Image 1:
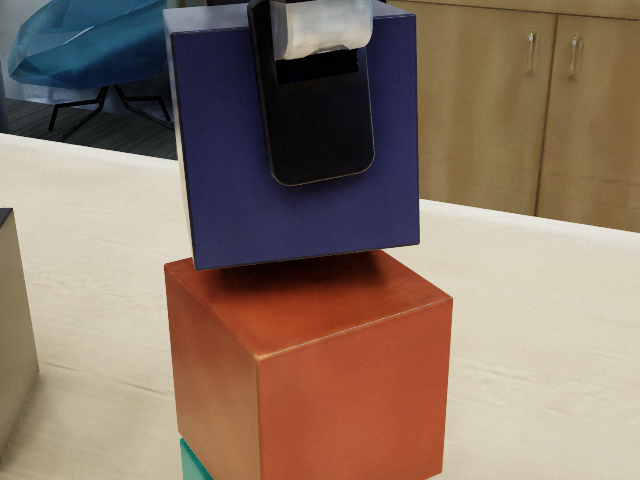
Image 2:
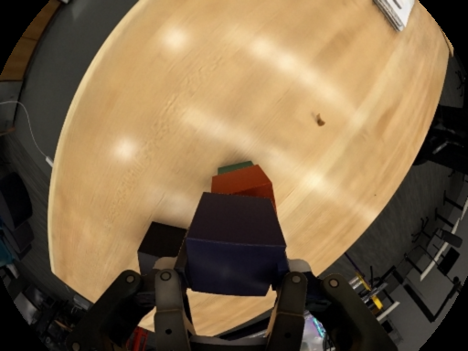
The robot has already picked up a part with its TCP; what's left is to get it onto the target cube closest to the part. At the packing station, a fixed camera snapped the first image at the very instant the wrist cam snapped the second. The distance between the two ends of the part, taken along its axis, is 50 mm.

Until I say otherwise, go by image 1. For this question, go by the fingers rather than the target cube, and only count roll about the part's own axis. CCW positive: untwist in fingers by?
+6°
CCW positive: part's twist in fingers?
-6°
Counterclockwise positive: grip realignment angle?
+6°
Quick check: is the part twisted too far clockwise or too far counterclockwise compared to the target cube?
clockwise
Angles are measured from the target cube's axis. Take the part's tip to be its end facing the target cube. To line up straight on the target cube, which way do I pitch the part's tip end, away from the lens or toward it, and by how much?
Away from the lens, 6°
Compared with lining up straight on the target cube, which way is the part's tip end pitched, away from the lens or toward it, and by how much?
Toward the lens, 6°
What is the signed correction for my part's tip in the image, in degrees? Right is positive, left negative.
-3°
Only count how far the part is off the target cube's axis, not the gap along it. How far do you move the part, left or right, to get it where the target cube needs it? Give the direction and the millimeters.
2.5 mm right
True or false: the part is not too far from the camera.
False
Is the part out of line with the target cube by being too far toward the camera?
No
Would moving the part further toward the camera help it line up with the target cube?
Yes
